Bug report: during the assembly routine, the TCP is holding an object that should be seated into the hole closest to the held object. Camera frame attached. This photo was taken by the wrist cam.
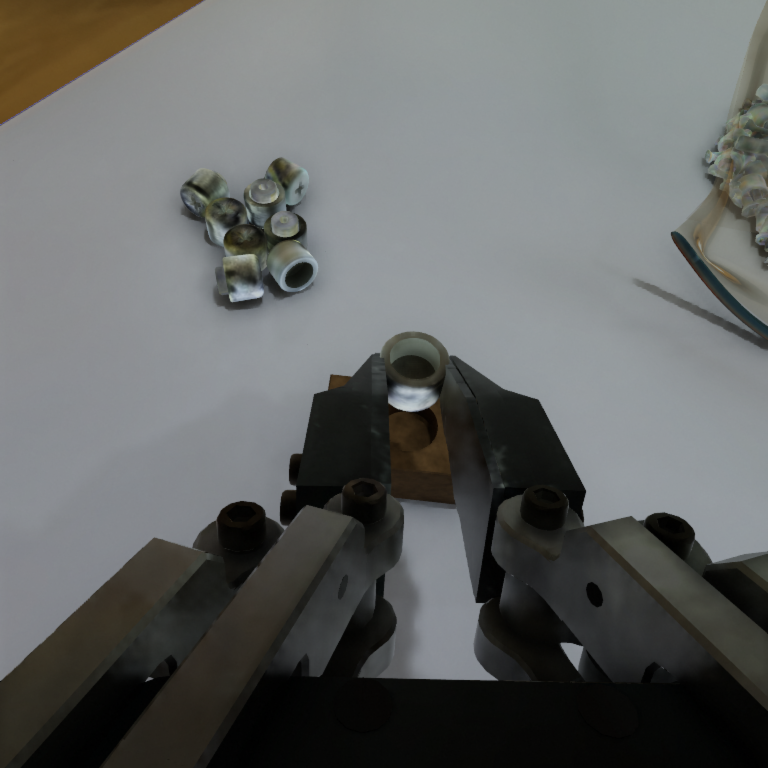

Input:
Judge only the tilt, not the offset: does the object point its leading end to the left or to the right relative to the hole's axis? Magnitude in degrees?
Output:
Right, 0.7°
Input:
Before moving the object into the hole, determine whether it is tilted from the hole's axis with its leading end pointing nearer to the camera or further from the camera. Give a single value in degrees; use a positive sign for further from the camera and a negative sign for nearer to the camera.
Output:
-0.7
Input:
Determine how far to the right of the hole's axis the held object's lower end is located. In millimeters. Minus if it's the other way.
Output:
-2
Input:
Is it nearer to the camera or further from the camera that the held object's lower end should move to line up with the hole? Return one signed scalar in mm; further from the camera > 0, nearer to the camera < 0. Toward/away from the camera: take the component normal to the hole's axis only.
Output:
5
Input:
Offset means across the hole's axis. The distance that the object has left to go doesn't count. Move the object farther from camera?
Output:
Yes
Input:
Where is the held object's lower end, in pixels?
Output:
(409, 387)
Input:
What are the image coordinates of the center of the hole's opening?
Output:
(408, 424)
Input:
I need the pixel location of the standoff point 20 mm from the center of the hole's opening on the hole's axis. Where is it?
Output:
(417, 385)
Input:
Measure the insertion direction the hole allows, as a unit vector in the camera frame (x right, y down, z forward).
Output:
[-0.07, 0.53, 0.85]
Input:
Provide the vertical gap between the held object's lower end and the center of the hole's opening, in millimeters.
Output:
27 mm
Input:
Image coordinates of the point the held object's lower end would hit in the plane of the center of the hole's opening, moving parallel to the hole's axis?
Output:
(399, 440)
